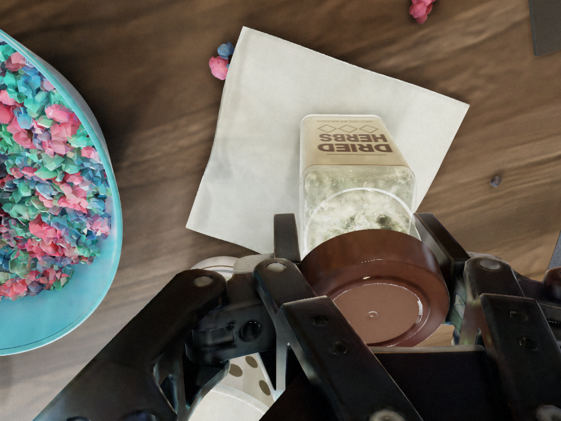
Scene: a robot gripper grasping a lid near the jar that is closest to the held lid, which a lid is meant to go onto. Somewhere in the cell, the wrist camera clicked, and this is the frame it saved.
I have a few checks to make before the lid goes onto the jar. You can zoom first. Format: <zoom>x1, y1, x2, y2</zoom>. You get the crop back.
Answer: <zoom>260, 160, 510, 410</zoom>
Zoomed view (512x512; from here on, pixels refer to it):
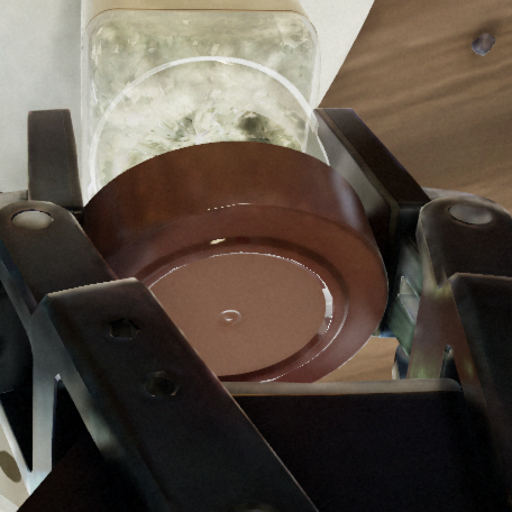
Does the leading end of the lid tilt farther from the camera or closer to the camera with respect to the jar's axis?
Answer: Closer
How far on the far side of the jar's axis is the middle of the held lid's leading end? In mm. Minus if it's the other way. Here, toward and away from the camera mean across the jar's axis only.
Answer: +1.1
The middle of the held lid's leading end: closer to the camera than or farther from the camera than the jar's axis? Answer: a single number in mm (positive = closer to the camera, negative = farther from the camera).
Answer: -1.1
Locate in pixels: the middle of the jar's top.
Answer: (213, 194)
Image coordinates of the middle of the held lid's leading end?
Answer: (215, 251)
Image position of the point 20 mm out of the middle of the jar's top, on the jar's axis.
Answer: (231, 267)
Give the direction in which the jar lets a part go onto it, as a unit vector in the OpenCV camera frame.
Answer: [0.03, -0.44, 0.90]
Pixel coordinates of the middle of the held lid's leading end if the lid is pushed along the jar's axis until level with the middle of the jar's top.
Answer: (204, 202)
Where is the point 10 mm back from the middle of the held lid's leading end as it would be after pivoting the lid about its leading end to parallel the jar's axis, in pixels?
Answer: (224, 293)
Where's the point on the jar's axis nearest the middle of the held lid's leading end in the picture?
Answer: (225, 243)
